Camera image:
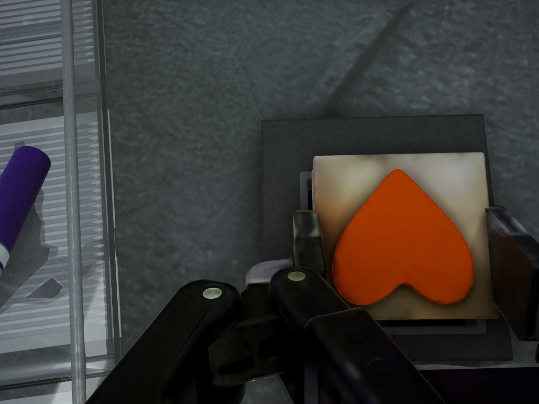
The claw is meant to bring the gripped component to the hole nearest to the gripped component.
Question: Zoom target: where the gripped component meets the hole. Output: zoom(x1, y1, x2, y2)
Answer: zoom(229, 94, 539, 404)
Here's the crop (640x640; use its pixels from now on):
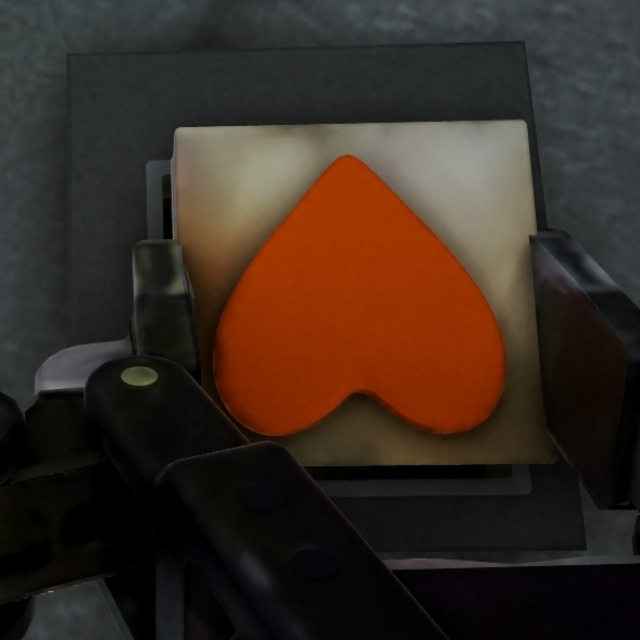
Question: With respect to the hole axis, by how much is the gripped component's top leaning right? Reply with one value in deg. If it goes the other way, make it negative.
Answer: 0
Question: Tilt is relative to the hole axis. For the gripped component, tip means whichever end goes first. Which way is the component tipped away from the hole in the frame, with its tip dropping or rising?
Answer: rising
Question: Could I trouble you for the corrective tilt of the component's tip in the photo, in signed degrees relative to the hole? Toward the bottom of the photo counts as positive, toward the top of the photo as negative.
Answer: +4°
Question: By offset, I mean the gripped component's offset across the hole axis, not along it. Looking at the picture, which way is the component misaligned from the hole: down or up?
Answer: Up
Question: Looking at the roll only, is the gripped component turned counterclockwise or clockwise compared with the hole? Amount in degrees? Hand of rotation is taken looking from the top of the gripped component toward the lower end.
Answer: 0°
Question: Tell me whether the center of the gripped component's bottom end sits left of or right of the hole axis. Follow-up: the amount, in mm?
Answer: Right, 0.1 mm
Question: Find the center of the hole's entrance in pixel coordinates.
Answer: (329,319)
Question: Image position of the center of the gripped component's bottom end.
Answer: (337,306)
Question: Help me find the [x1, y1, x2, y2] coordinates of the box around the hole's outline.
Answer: [161, 167, 513, 481]
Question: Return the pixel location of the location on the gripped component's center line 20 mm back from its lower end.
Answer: (362,286)
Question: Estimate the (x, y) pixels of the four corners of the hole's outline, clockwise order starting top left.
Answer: (161,174), (479,167), (513,478), (170,481)
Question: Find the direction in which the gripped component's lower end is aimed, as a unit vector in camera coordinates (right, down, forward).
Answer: [0.04, 0.21, 0.98]
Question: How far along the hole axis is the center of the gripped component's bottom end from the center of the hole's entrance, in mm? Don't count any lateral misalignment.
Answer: Hard to tell from nearly end-on: roughly 1 to 21 mm. A side view would settle it.
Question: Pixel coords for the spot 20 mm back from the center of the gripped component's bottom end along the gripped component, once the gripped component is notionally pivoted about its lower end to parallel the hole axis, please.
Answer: (361,277)
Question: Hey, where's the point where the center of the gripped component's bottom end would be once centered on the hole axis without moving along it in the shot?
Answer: (336,311)
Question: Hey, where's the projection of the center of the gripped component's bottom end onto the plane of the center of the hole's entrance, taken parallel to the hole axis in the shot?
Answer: (330,315)
